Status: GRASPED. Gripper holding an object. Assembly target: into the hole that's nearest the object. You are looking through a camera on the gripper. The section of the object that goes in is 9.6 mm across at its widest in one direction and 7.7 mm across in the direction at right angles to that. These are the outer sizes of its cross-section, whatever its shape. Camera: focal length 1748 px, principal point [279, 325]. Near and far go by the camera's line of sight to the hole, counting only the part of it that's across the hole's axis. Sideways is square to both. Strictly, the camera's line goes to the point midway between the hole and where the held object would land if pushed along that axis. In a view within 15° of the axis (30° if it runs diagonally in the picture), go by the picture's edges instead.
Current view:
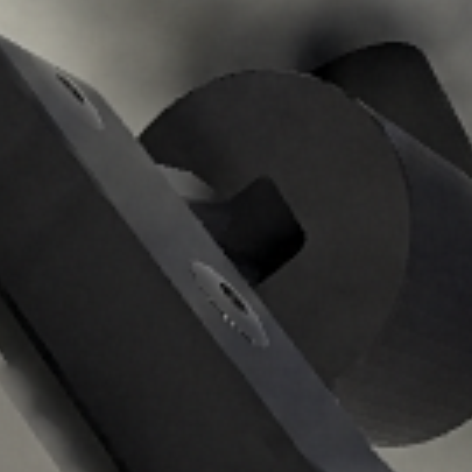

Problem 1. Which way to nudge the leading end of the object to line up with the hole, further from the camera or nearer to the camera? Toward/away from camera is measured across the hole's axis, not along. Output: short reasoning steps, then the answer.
Leading end at [191, 221], hole at [246, 240]
Gap along the axis ≈ 10.4 mm
Pushed straight in, it lands at [233, 239]
Its miss has a component of 12.7 px further from the camera
Scale that way ≈ 7.85 px/mm
Offset = 12.7 / 7.85 = 1.6 mm
Final answer: nearer
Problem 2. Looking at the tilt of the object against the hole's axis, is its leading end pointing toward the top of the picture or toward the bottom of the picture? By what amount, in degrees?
up, 5°
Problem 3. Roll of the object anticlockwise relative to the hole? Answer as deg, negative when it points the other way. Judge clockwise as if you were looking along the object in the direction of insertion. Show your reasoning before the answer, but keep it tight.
Across its leading end, its midline runs from [168, 254] to [214, 188]
Matched to the hole, that would run from [159, 245] to [222, 198]
So it's rolled about 18° anticlockwise
Final answer: +18
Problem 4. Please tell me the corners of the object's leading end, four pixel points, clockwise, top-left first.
[186, 168], [242, 209], [195, 275], [140, 233]
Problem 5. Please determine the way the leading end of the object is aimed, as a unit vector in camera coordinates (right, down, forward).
[0.22, -0.03, 0.98]
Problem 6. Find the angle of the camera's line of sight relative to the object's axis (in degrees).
16°
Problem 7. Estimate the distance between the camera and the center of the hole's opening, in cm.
19.7 cm
